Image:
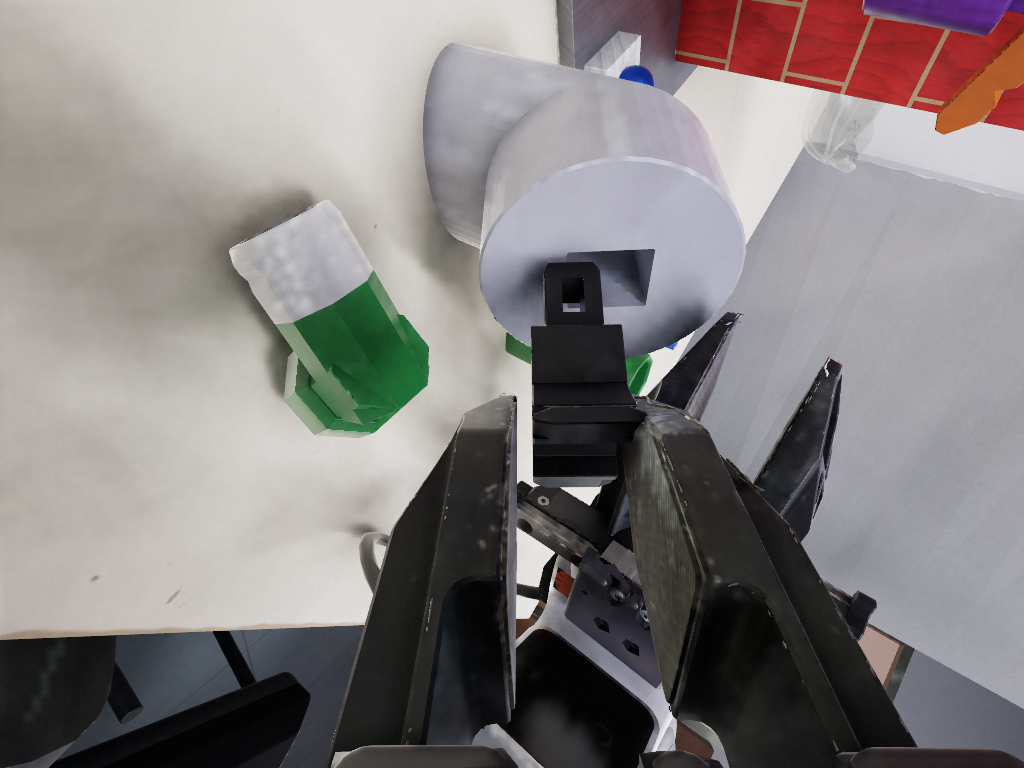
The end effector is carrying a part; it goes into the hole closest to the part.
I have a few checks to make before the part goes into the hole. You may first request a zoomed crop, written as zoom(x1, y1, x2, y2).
zoom(380, 110, 820, 550)
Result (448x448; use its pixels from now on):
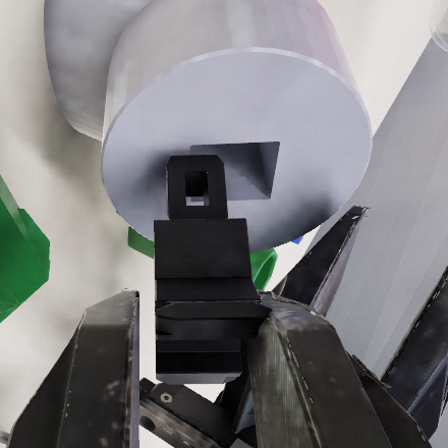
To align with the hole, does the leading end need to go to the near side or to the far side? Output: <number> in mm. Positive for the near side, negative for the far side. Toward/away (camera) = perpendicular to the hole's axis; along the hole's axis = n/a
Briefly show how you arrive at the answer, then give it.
Leading end at (193, 165), hole at (232, 173)
Gap along the axis ≈ 1.7 mm
Pushed straight in, it lands at (193, 160)
Its miss has a component of 18.2 px to the near side
Scale that way ≈ 3.38 px/mm
Offset = 18.2 / 3.38 = 5.4 mm
Answer: -5.4
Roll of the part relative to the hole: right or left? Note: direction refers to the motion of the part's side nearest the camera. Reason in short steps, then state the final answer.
Across its leading end, its midline runs from (168, 165) to (218, 164)
Matched to the hole, that would run from (168, 166) to (218, 164)
So it's rolled about 2° right
Answer: Right
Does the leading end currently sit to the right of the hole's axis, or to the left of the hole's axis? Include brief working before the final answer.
Leading end at (193, 165), hole at (232, 173)
Gap along the axis ≈ 1.7 mm
Pushed straight in, it lands at (193, 160)
Its miss has a component of 37.8 px left
Scale that way ≈ 4.49 px/mm
Offset = 37.8 / 4.49 = 8.4 mm
Answer: Left
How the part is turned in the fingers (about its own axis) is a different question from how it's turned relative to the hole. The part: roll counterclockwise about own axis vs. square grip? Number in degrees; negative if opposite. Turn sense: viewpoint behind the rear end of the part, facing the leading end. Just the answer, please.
1
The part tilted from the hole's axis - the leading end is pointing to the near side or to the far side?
Near side
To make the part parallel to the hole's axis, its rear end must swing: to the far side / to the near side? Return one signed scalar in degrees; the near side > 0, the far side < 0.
13
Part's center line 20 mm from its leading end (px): (197, 245)
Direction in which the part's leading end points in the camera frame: [0.00, -0.92, 0.40]
